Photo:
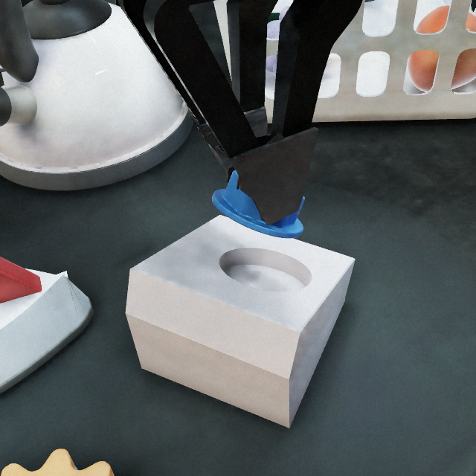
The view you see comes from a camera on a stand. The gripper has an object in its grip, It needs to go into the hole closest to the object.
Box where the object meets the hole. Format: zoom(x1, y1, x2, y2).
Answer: zoom(130, 140, 370, 380)
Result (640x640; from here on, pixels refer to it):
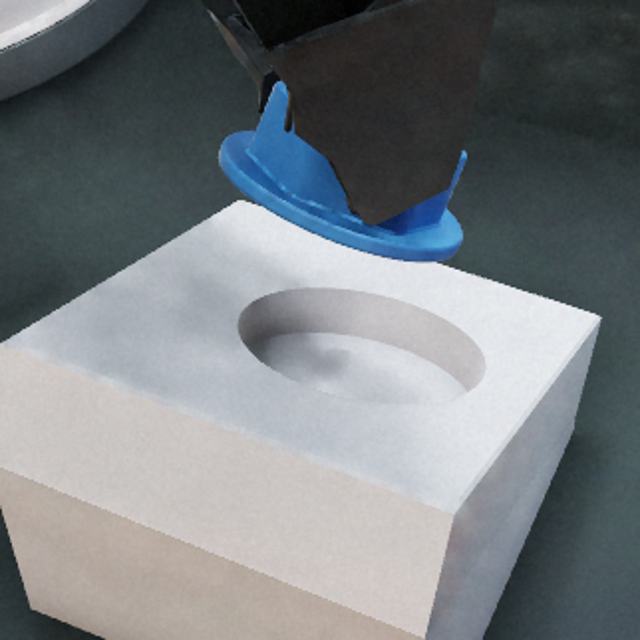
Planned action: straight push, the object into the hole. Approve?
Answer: Not yet. Tilt the object's tail end 11° left and 3° towards the camera, pivoting on its leading end. Shift the object 6.9 mm right and 4.0 mm away from the camera. Then guide it straight in.
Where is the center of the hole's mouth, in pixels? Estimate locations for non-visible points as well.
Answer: (362, 342)
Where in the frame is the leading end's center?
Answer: (337, 202)
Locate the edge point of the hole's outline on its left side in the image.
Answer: (238, 318)
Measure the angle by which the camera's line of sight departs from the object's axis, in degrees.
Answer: 73
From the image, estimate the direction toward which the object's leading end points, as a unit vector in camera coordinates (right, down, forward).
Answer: [-0.36, 0.87, 0.33]
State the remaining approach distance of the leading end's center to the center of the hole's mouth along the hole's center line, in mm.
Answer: 21.5 mm
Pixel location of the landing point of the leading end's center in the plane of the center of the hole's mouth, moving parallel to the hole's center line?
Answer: (310, 344)
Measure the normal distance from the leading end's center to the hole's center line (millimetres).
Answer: 8.0
